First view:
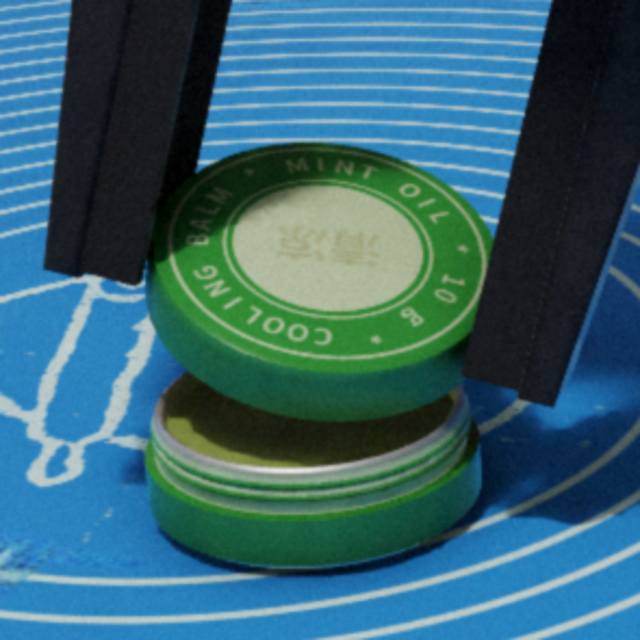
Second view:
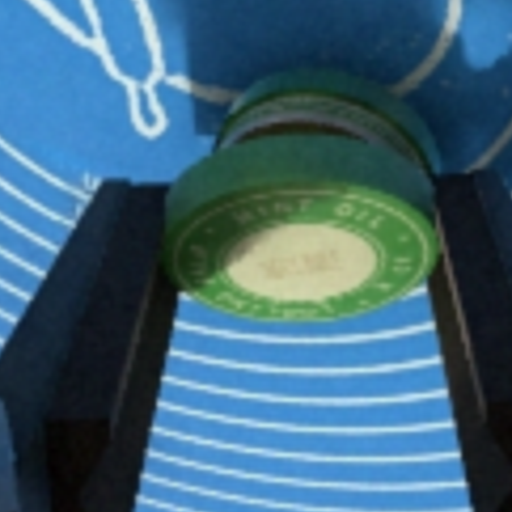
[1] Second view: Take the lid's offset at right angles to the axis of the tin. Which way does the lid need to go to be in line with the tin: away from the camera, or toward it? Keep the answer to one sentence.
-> It needs to go away from the camera.

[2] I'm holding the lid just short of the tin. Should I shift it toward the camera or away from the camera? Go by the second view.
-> I should shift it away from the camera.

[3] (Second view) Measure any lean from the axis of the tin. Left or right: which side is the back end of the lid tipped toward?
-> Right

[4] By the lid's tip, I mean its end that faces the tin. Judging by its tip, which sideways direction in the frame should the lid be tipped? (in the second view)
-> Right

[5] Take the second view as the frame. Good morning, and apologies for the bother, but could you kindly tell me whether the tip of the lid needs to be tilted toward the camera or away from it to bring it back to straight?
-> Away

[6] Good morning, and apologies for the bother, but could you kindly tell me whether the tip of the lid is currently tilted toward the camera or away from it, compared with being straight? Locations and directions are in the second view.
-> Toward

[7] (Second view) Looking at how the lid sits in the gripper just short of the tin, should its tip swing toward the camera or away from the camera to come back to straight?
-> Its tip should swing 13° away from the camera.
